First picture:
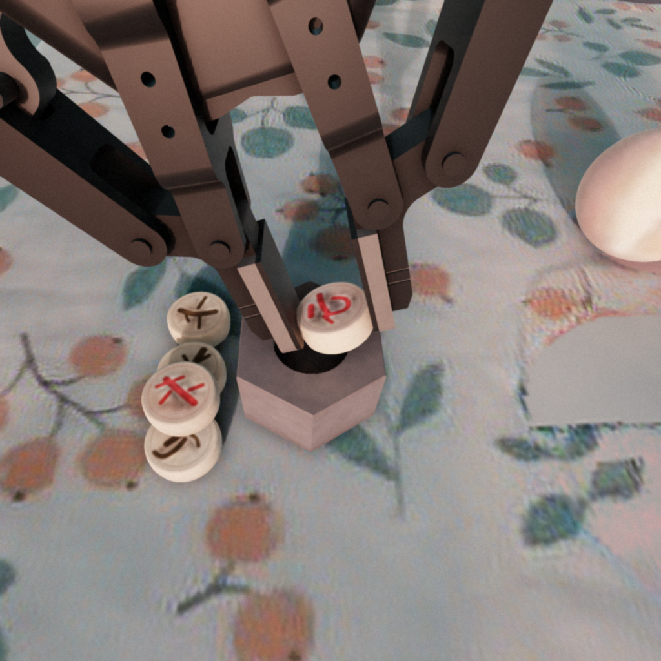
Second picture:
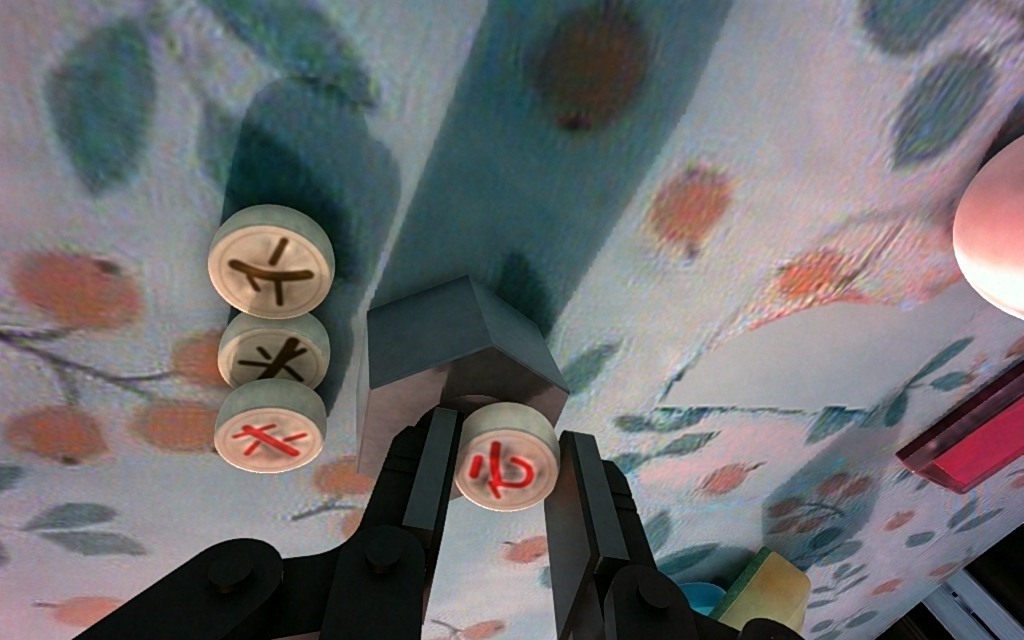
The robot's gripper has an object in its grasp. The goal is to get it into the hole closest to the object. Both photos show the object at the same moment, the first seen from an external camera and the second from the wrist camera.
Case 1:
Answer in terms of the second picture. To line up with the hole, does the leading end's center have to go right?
no
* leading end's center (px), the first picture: (338, 327)

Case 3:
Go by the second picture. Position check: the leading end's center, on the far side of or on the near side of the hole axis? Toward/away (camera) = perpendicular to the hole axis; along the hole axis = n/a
far side

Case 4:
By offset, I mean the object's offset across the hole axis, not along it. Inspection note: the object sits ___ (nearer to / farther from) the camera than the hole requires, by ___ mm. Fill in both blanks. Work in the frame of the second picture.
Farther from, 1.9 mm
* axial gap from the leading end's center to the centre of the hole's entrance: 5.0 mm
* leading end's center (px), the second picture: (506, 443)
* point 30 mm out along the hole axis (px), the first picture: (314, 281)
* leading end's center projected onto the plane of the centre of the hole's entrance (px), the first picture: (337, 335)
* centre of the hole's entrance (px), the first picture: (311, 340)
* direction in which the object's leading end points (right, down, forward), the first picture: [0.24, 0.67, 0.70]
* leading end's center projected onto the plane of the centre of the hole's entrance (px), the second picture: (501, 428)
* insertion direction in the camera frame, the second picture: [-0.25, -0.57, 0.78]
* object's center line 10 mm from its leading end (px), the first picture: (331, 306)

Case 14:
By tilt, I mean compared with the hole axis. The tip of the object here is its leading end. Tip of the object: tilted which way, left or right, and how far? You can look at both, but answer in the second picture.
12.1° to the right

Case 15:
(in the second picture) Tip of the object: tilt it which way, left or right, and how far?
12.1° to the left

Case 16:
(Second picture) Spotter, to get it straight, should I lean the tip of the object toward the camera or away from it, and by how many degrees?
Toward the camera, 15.1°
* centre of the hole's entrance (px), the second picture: (465, 433)
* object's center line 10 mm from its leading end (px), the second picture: (506, 471)
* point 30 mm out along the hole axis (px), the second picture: (491, 547)
